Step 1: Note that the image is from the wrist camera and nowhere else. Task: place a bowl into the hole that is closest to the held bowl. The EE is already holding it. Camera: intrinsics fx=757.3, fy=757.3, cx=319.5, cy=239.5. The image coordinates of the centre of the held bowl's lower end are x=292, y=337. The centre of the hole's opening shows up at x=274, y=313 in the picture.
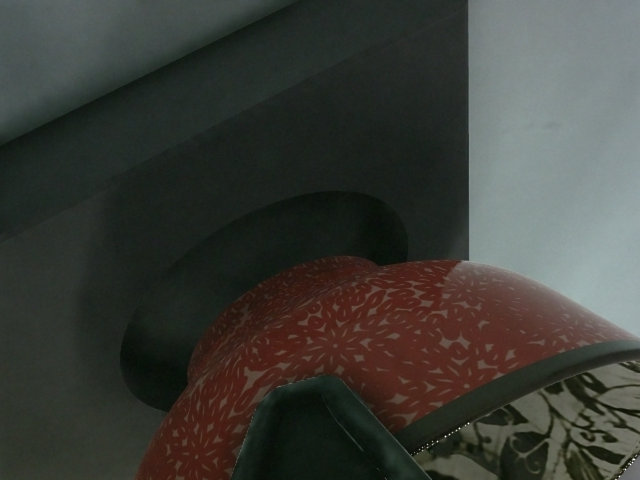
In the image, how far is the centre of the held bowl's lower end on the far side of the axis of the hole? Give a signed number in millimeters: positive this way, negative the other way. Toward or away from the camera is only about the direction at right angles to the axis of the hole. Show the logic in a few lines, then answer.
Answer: Leading end at x=292, y=337, hole at x=274, y=313
Gap along the axis ≈ 5.5 mm
Pushed straight in, it lands at x=282, y=319
Its miss has a component of 9.6 px to the far side
Scale that way ≈ 2.23 px/mm
Offset = 9.6 / 2.23 = 4.3 mm
=> 4.3
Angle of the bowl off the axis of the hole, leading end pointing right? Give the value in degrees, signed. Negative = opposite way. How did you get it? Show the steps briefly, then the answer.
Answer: Leading end at x=292, y=337
10 mm back along its center line: x=312, y=369
If it were straight, that would be at x=312, y=369
The difference has a component of 0.0 px right
At about 4.44 px/mm, that's 0.0 / 4.44 = 0.0 mm
Its back end leans asin(0.0 / 10) = 0° that way
=> 0
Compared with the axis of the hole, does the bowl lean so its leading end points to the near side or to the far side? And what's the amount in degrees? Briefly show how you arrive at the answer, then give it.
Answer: If it were straight, the bowl would be seen about 60° from end-on
It's seen about 60° from end-on
Its back end leans 60 - 60 = 0°
=> 0°
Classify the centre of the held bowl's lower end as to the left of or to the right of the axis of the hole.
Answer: right
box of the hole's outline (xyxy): [121, 191, 407, 413]
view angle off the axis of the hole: 58°
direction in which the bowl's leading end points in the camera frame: [-0.47, -0.66, 0.58]
